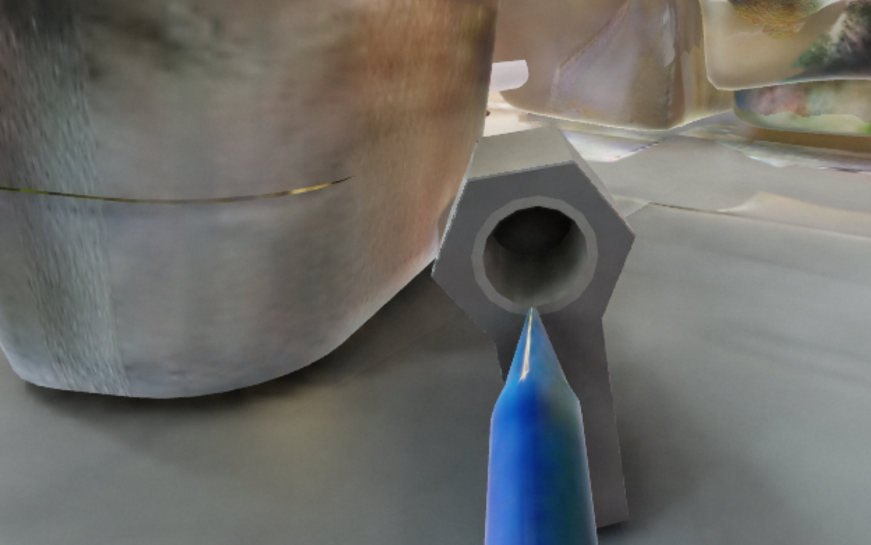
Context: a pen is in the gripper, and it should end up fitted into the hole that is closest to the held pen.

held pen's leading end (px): [532, 311]
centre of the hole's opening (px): [536, 256]
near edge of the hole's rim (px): [530, 206]
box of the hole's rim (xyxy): [482, 206, 588, 306]
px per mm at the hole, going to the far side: 7.2
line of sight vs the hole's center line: 21°
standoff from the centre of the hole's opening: 1 mm
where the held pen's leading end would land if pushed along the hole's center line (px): [532, 307]
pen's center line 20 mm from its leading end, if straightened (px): [540, 398]
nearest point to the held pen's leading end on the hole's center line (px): [536, 260]

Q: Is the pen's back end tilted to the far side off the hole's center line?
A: yes

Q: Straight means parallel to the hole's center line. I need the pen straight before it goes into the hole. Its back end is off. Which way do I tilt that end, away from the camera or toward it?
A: Toward the camera.

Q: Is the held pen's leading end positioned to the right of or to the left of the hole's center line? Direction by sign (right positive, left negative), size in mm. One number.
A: -1

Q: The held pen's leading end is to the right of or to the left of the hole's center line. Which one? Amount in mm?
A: 1 mm left

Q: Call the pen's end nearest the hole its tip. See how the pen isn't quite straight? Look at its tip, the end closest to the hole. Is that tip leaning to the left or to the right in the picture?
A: Right

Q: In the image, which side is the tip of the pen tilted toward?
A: Right

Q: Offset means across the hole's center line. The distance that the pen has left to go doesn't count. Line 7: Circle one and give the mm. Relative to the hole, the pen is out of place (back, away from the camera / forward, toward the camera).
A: Back, away from the camera, 7 mm

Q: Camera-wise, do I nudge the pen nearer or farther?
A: nearer
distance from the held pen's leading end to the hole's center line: 7 mm
